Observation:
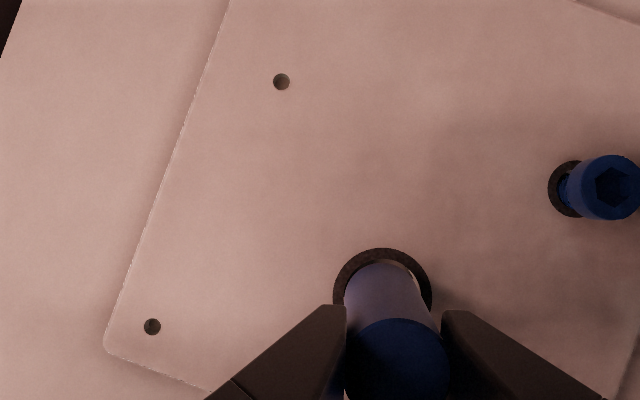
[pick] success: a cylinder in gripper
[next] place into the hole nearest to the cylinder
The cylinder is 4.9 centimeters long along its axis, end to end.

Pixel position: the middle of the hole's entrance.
(382, 297)
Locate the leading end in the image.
(381, 298)
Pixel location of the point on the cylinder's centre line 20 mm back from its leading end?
(386, 322)
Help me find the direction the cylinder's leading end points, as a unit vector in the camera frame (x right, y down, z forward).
[0.04, -0.07, 1.00]
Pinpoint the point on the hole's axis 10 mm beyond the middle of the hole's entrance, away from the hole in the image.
(386, 303)
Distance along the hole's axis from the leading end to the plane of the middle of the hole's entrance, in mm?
Can't tell exactly when looking along the axis: probably 0 to 13 mm. A side view would settle it.
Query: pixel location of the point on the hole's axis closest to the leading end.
(383, 299)
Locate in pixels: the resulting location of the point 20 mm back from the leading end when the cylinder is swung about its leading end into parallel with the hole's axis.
(390, 312)
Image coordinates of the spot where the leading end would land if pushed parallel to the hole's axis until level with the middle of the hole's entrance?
(380, 297)
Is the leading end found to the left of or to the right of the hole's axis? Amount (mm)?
0.5 mm left
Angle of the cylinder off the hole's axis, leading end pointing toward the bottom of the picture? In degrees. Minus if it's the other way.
-5
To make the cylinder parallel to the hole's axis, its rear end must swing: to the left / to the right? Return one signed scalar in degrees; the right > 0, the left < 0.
2
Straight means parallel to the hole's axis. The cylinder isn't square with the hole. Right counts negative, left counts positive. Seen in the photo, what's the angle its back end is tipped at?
2°
